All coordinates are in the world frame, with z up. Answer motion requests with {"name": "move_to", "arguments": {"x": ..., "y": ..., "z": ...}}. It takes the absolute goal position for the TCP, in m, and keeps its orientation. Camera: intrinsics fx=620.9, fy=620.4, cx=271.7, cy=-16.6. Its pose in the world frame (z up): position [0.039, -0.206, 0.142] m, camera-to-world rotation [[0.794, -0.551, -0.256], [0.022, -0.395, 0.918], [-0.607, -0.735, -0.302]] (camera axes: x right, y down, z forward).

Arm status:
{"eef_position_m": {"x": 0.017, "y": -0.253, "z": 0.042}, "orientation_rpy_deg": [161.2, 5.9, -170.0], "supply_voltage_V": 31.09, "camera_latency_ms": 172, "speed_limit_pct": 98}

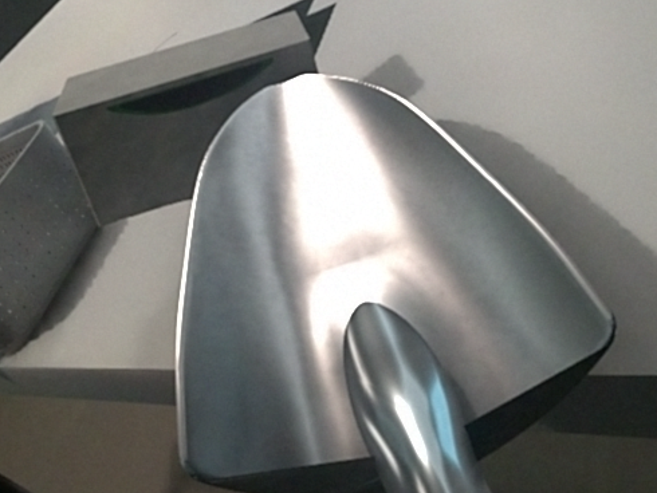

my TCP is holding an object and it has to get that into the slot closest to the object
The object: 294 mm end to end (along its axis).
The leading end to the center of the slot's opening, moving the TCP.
{"name": "move_to", "arguments": {"x": -0.016, "y": -0.246, "z": 0.054}}
